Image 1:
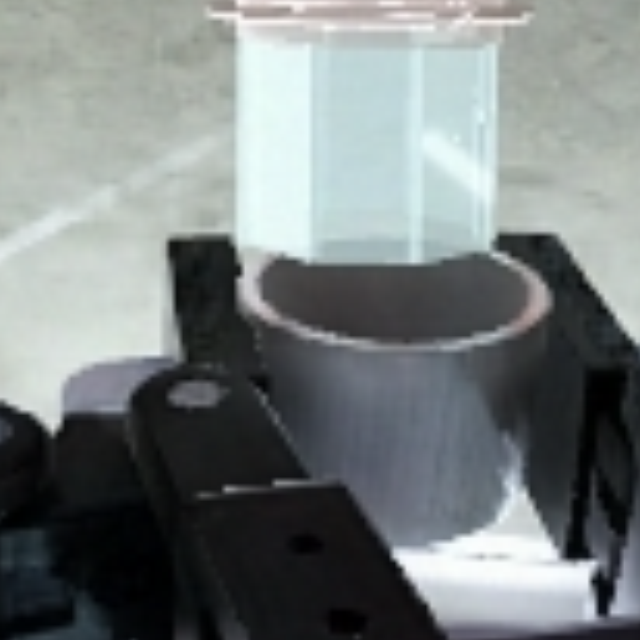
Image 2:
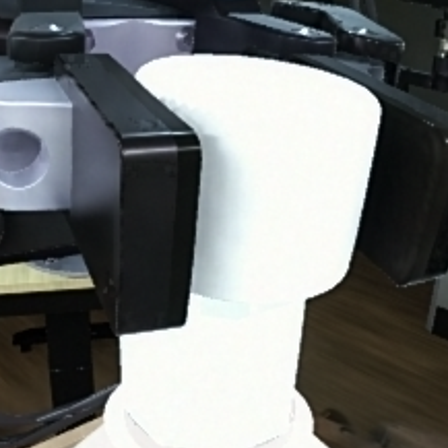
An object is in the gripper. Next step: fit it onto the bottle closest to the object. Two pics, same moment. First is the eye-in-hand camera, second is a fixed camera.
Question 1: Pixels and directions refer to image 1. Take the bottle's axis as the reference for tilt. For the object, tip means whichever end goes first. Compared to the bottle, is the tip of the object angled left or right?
Right.
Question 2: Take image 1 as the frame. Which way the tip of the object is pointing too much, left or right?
It points too much to the right.
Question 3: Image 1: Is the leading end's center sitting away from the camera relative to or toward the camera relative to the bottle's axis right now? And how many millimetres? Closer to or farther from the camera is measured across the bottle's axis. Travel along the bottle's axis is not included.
0.4 mm toward
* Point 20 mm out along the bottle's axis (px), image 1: [357, 420]
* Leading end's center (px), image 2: [235, 242]
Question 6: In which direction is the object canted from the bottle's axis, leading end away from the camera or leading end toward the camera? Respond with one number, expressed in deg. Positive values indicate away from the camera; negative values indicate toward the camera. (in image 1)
-9
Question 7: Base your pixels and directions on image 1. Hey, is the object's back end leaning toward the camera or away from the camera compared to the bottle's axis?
Away
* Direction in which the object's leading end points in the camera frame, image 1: [-0.01, -0.96, -0.29]
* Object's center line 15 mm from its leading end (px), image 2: [248, 141]
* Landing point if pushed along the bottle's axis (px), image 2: [233, 275]
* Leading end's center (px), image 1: [395, 284]
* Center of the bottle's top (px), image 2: [216, 281]
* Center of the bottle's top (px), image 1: [364, 234]
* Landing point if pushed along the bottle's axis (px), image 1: [396, 236]
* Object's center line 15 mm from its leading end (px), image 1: [384, 413]
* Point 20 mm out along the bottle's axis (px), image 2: [222, 139]
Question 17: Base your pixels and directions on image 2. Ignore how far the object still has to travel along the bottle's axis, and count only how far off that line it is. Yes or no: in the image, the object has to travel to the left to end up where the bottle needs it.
Yes
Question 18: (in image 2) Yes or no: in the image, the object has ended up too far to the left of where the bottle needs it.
No
